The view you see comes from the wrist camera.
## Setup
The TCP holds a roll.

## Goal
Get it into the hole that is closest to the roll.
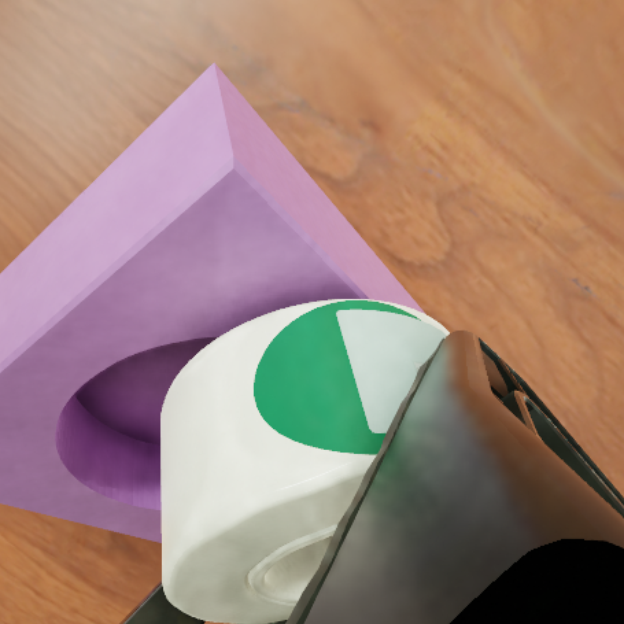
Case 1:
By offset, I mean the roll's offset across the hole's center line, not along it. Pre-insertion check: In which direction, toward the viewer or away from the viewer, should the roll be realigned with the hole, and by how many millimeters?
Away from the viewer, 8.4 mm
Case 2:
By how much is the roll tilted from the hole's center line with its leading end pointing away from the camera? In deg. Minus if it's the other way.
0
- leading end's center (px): [318, 410]
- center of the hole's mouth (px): [217, 441]
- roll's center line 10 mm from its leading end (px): [330, 458]
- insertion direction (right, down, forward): [-0.21, -0.75, 0.62]
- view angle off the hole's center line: 56 degrees
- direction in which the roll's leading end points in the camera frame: [-0.21, -0.76, 0.62]
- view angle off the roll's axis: 55 degrees
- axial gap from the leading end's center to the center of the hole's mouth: 3.1 mm
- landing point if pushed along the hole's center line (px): [315, 396]
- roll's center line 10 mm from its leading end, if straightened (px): [330, 457]
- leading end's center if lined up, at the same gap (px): [219, 454]
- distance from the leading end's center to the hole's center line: 20.8 mm
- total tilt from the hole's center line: 0 degrees
